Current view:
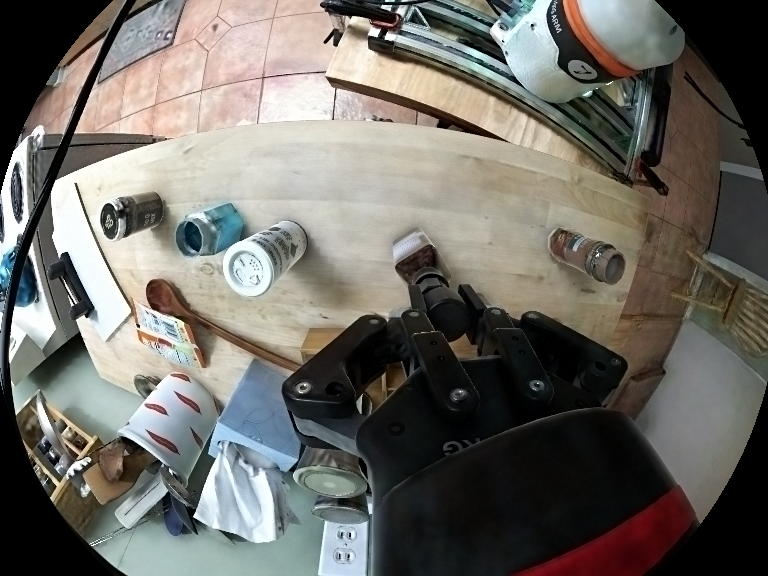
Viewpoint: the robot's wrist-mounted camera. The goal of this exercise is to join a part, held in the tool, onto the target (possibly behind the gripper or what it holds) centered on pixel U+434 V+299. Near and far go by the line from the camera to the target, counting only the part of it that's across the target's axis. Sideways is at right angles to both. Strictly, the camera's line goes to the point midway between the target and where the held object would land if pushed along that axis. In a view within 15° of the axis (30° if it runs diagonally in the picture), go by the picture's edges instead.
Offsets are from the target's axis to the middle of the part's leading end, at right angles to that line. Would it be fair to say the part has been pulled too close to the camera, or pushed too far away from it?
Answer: pulled
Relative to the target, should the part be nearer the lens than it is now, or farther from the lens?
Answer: Farther
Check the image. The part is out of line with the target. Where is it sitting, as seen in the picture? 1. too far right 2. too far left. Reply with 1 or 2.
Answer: 1
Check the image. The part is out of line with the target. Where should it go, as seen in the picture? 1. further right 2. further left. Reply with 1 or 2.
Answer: 2
